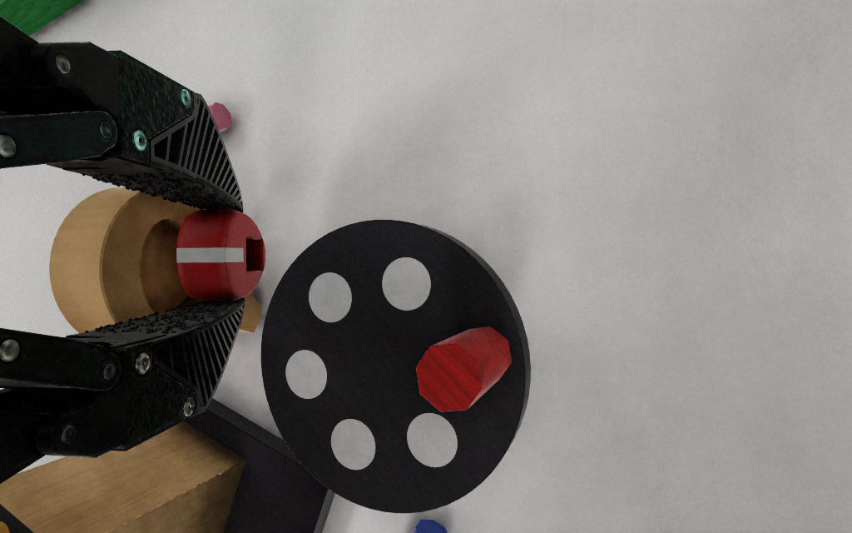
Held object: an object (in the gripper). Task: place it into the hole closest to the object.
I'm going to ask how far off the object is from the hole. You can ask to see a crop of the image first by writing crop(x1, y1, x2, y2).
crop(90, 140, 310, 360)
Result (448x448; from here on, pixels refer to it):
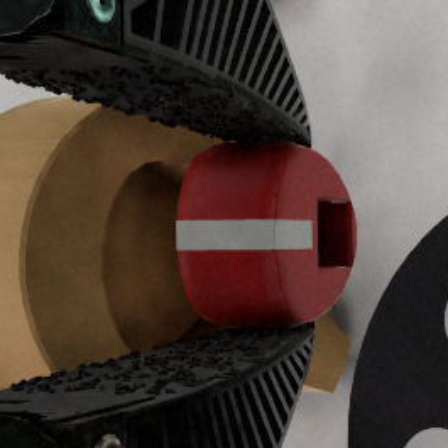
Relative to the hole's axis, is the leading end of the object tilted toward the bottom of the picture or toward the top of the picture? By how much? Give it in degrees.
0.6° down
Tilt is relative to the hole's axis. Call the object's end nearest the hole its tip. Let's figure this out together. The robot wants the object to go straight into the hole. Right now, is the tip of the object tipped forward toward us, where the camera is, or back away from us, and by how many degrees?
Forward toward us, 13.6 degrees.
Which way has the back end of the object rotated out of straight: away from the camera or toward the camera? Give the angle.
Away from the camera, 13.6°
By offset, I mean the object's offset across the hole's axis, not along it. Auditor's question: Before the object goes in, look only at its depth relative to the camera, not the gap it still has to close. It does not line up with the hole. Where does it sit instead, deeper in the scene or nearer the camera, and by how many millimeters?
Nearer the camera, 3.1 mm
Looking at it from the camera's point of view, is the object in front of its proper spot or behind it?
front
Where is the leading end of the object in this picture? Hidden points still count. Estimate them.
(224, 235)
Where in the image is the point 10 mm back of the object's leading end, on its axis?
(275, 234)
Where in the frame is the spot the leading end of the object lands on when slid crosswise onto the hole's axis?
(237, 262)
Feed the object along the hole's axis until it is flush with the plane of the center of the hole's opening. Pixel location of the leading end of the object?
(171, 235)
